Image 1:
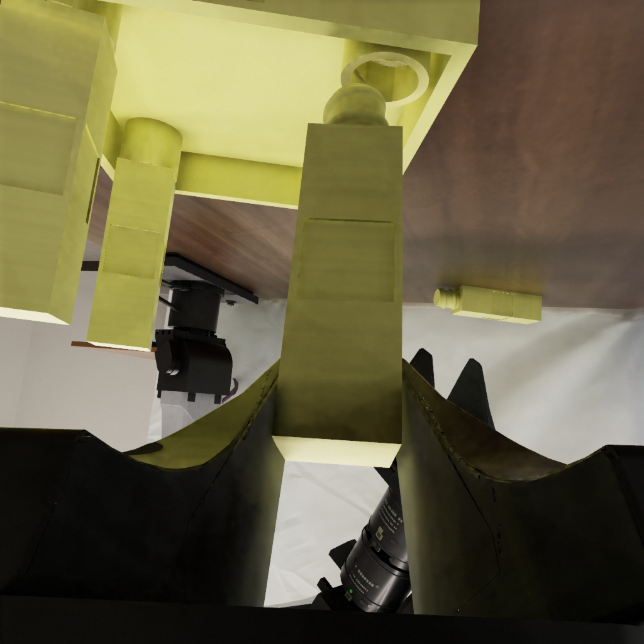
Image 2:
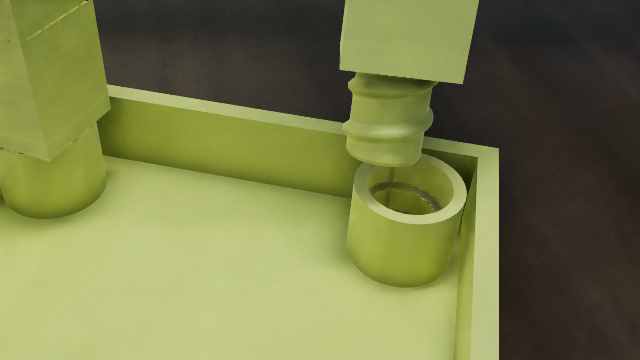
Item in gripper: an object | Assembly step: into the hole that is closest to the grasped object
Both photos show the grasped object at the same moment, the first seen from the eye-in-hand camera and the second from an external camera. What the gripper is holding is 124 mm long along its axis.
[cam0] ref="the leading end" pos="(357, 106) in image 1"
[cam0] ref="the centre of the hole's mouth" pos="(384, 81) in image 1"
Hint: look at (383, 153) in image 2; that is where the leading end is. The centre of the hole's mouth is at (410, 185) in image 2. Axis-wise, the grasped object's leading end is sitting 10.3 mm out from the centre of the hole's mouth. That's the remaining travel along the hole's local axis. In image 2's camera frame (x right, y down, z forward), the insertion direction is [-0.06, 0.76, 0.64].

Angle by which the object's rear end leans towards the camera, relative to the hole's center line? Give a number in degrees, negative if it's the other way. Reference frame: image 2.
-17

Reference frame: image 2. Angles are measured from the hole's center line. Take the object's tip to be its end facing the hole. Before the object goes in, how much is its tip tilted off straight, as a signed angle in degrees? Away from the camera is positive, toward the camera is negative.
-17°

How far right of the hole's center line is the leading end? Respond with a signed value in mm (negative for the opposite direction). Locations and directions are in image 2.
-9

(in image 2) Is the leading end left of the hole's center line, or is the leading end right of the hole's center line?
left
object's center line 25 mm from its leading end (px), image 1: (354, 158)
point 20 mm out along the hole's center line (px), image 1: (379, 132)
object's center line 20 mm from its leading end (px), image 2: (394, 82)
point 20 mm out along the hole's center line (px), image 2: (420, 127)
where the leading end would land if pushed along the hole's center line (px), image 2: (378, 182)
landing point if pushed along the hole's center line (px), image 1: (359, 80)
